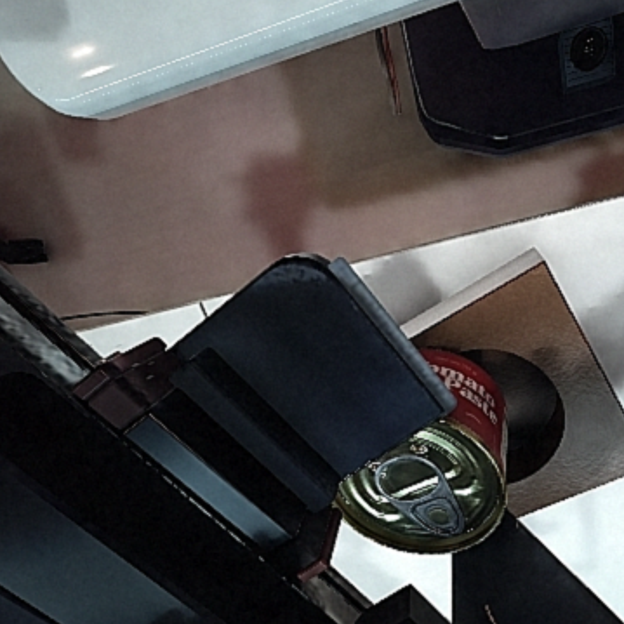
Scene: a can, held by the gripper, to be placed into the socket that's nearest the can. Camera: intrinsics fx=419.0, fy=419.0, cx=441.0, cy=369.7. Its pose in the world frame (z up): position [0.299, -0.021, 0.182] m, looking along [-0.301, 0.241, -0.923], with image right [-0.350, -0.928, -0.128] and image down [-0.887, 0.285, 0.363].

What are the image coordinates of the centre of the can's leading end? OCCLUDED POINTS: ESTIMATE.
(434, 412)
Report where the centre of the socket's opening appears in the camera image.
(485, 422)
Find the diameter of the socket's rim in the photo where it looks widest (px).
156 px
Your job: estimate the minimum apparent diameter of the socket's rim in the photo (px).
137 px
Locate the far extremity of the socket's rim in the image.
(471, 484)
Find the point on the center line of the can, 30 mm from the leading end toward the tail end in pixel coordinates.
(415, 470)
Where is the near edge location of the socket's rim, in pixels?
(500, 350)
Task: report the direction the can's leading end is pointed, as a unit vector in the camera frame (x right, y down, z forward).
[0.17, -0.48, 0.86]
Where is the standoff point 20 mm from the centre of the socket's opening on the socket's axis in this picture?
(483, 451)
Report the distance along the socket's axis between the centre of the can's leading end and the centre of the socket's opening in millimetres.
3.9 mm
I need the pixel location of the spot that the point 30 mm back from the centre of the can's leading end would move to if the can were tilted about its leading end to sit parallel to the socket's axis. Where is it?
(419, 459)
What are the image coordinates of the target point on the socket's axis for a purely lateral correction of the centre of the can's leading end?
(484, 427)
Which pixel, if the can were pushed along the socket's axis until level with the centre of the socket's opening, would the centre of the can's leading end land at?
(435, 407)
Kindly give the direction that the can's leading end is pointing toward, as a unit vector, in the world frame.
[0.11, -0.09, -0.99]
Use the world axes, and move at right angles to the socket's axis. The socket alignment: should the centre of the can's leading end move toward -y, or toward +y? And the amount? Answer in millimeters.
-y, 15.4 mm
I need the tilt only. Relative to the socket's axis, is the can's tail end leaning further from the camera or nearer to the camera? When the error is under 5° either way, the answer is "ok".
further
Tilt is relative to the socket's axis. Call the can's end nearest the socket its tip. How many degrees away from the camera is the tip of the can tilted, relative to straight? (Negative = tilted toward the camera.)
-8°
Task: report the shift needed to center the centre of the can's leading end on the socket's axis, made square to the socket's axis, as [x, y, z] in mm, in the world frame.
[-10.9, -15.4, 0.0]
